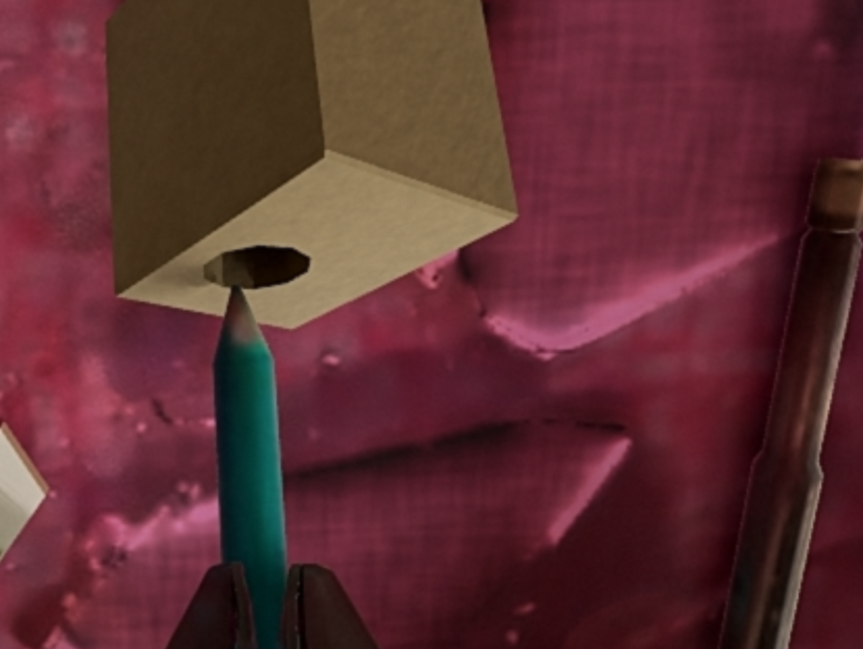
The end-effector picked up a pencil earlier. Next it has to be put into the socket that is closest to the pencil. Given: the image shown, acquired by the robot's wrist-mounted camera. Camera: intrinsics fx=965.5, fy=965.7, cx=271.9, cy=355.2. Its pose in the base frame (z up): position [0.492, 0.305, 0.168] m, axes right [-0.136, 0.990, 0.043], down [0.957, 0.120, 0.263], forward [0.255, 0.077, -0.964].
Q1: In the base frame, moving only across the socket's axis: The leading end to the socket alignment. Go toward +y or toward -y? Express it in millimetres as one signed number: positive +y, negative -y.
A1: 2

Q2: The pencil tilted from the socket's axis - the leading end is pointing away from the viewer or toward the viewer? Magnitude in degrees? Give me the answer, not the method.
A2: 0°

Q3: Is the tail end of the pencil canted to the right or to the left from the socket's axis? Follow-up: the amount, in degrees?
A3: 1° left

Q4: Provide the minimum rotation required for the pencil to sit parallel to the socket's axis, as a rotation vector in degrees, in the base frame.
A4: [-1, 0, 1]

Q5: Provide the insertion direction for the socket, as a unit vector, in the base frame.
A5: [-0.82, -0.17, -0.55]

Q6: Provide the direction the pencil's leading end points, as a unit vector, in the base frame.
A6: [-0.82, -0.15, -0.55]

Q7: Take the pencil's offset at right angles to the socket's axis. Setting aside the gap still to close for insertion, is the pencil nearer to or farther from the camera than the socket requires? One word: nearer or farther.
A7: farther

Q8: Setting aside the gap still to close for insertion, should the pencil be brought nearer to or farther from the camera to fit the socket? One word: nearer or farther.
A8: nearer

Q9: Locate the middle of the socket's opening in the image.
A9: [256, 268]

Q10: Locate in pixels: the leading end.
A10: [236, 286]

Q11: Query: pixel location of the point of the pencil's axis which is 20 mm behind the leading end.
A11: [245, 458]

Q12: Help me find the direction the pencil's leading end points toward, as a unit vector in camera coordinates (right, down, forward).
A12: [-0.06, -0.95, 0.31]

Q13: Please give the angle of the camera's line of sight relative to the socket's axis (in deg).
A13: 67

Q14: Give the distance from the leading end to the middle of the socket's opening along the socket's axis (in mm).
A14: 1

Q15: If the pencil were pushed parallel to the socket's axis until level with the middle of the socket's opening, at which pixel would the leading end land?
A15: [235, 279]
